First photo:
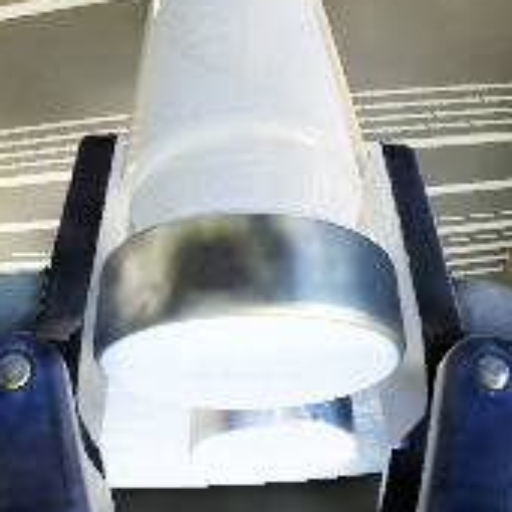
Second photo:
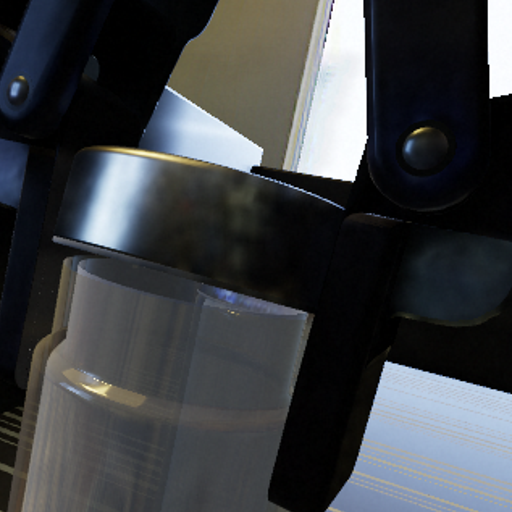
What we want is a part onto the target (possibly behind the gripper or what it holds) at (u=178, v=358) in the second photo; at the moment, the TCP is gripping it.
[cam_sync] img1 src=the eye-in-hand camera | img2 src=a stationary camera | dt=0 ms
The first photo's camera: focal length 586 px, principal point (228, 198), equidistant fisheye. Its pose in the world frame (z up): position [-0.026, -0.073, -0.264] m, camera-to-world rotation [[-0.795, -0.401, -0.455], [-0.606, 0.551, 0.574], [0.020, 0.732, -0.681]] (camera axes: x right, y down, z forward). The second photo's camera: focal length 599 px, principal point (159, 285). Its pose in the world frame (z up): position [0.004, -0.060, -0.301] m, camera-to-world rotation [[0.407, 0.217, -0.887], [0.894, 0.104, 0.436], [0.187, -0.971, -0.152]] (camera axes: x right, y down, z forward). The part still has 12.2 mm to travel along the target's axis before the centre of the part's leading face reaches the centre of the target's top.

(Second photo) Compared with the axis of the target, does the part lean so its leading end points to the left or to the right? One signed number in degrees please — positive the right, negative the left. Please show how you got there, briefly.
Leading end at (196, 281)
10 mm back along its center line: (214, 217)
If it were straight, that would be at (209, 215)
The difference has a component of 5.0 px to the right
At about 6.74 px/mm, that's 5.0 / 6.74 = 0.7 mm
Its back end leans asin(0.7 / 10) = 4° that way, so its leading end points to the left
So: -4
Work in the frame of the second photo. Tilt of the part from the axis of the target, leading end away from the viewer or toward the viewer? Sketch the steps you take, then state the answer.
If it were straight, the part would be seen about 82° from end-on
It's seen about 90° from end-on
Its back end leans 90 - 82 = 8° away from the viewer, so its leading end points toward the viewer
So: Toward
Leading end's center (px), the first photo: (247, 287)
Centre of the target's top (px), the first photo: (247, 225)
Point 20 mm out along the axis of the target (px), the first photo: (253, 331)
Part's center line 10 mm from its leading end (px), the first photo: (249, 349)
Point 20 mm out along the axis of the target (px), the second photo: (203, 230)
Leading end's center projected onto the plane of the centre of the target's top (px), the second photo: (180, 359)
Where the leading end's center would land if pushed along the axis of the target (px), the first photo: (244, 225)
